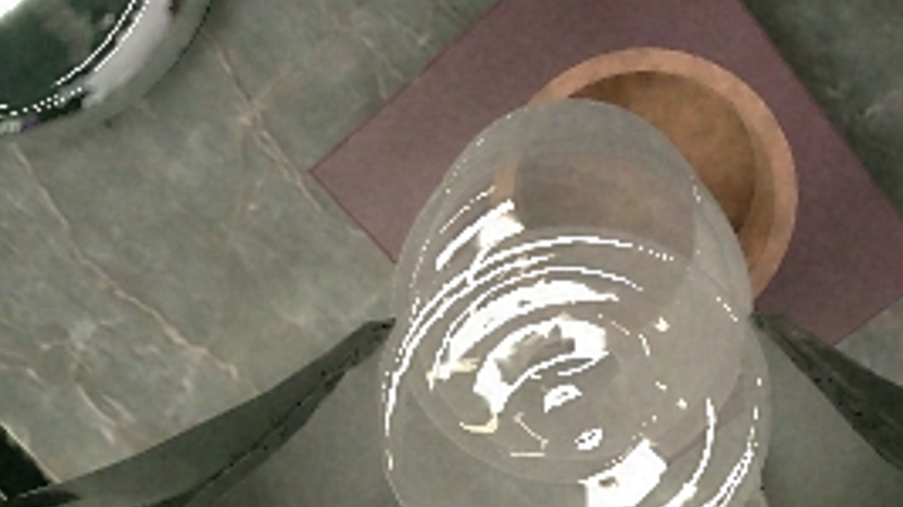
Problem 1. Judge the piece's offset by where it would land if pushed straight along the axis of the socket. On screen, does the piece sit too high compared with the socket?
No

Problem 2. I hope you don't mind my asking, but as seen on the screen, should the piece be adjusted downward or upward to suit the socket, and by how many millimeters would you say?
Upward, 4.6 mm

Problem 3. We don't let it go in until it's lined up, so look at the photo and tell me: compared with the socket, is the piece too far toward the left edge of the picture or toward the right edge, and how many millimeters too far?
Toward the left edge, 19.1 mm
